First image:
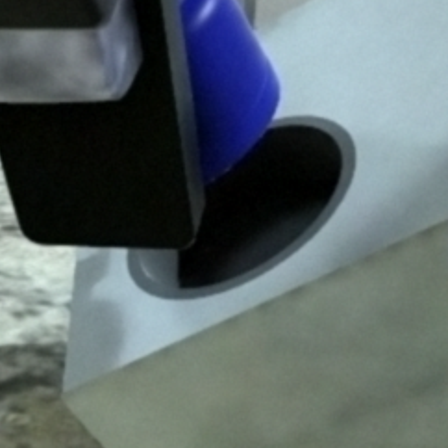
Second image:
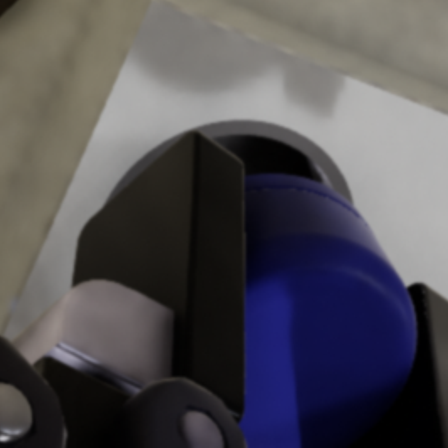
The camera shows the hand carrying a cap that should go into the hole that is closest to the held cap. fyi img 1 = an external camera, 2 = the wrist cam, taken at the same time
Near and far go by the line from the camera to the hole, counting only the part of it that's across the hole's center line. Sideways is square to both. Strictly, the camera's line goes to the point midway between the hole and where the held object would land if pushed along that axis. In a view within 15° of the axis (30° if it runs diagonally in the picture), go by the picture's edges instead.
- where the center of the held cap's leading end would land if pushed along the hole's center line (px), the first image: [227, 212]
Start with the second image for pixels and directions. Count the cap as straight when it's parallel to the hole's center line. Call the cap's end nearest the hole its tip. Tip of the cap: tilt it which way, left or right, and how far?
5° to the left
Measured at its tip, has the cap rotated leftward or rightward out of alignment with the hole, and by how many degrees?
Rightward, 5°
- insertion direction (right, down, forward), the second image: [-0.39, -0.33, 0.86]
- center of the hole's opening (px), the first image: [236, 202]
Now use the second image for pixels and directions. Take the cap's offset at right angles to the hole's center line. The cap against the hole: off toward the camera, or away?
toward the camera
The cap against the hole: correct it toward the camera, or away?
away
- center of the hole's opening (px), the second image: [228, 247]
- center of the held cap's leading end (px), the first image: [173, 132]
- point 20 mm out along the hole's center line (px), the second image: [274, 319]
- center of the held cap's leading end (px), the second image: [256, 286]
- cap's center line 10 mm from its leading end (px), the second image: [276, 330]
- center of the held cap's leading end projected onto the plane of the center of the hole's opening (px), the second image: [223, 235]
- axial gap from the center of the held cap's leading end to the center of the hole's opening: 14.9 mm
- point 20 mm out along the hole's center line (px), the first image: [162, 92]
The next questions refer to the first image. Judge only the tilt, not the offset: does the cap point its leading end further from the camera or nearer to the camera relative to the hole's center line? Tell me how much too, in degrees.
further, 3°
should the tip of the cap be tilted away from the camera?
no
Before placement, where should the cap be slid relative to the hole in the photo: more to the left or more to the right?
It should be slid more to the right.
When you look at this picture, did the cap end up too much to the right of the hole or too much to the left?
left
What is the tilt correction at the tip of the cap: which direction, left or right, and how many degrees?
Right, 3°
